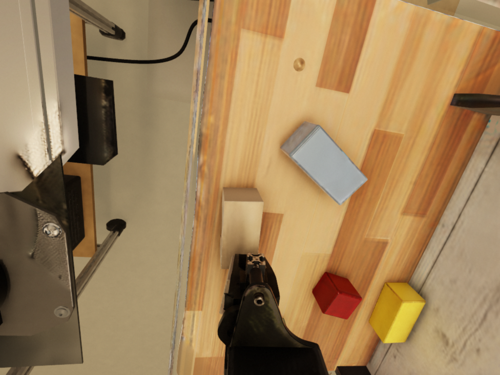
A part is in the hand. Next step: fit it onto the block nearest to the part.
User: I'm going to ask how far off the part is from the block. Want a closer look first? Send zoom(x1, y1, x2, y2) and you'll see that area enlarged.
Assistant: zoom(120, 165, 330, 375)
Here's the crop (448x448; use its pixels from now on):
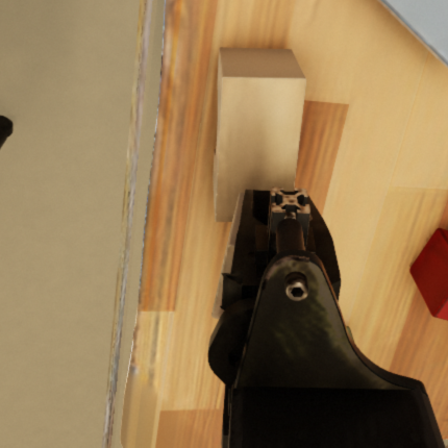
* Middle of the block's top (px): (258, 154)
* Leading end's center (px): (269, 232)
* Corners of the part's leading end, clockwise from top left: (239, 190), (317, 207), (297, 272), (223, 257)
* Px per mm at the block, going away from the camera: 2.3
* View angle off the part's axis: 38°
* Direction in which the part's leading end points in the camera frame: [0.04, -0.31, 0.95]
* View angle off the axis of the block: 34°
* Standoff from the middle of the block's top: 6.0 mm
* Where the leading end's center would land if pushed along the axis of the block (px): (267, 222)
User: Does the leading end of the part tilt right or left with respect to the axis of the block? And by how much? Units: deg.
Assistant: Right, 10°
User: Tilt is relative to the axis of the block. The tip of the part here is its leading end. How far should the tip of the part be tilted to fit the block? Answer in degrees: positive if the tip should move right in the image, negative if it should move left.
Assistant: -10°
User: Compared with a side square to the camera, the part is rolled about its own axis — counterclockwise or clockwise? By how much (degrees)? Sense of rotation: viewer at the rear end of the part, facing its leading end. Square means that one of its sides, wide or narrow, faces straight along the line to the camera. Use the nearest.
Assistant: Clockwise, 9°
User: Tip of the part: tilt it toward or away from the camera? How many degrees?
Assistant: Toward, 5°
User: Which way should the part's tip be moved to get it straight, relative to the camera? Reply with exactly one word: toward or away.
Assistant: toward
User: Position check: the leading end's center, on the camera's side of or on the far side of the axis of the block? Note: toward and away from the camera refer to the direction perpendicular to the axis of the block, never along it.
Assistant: Far side
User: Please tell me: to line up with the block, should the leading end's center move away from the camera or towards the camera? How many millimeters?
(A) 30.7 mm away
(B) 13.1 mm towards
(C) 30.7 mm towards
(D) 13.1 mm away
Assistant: C
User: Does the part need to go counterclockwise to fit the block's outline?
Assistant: Yes
